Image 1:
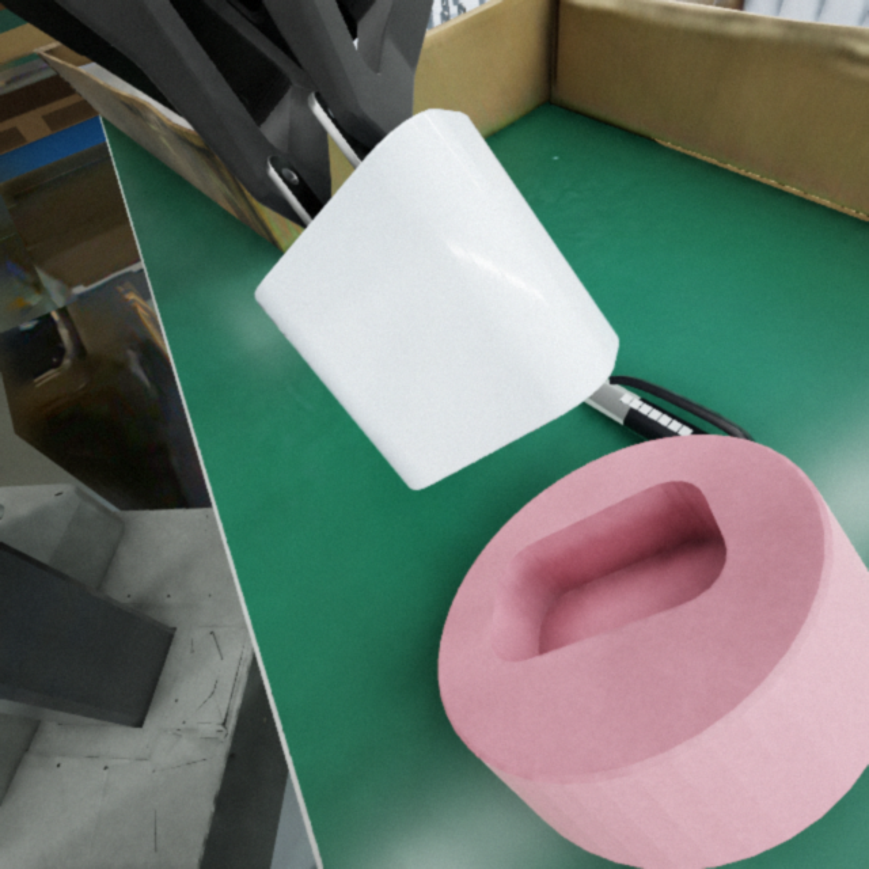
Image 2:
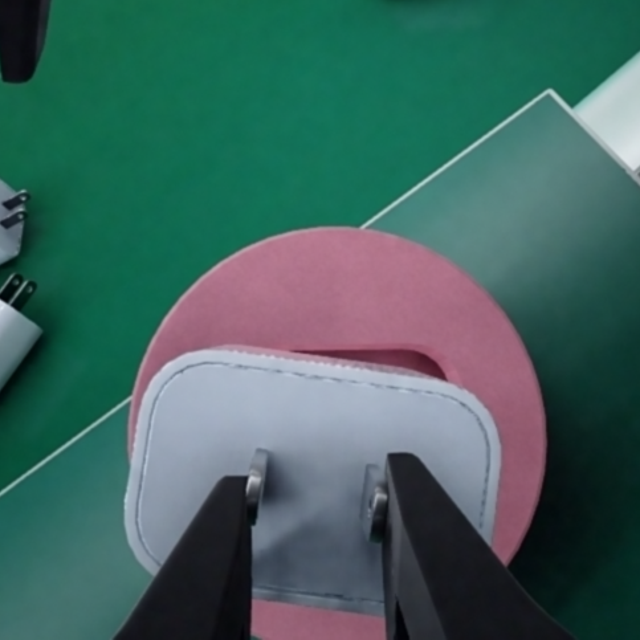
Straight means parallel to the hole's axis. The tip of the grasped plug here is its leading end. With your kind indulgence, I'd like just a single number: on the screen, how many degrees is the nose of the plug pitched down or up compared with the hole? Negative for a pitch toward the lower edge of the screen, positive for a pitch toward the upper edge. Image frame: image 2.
+5°
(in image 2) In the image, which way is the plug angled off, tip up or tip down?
Tip up
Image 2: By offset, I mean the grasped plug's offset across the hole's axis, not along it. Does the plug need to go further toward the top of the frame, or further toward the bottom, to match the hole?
Further toward the top
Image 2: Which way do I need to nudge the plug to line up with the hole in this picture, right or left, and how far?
Right, 5.4 mm
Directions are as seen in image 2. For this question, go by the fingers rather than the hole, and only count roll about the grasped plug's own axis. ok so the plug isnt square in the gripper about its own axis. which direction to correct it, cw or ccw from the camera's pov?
ccw
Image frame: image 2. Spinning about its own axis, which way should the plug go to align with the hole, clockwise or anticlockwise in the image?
It should go anticlockwise.
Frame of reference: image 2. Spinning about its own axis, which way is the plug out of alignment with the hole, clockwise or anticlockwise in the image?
It's out clockwise.
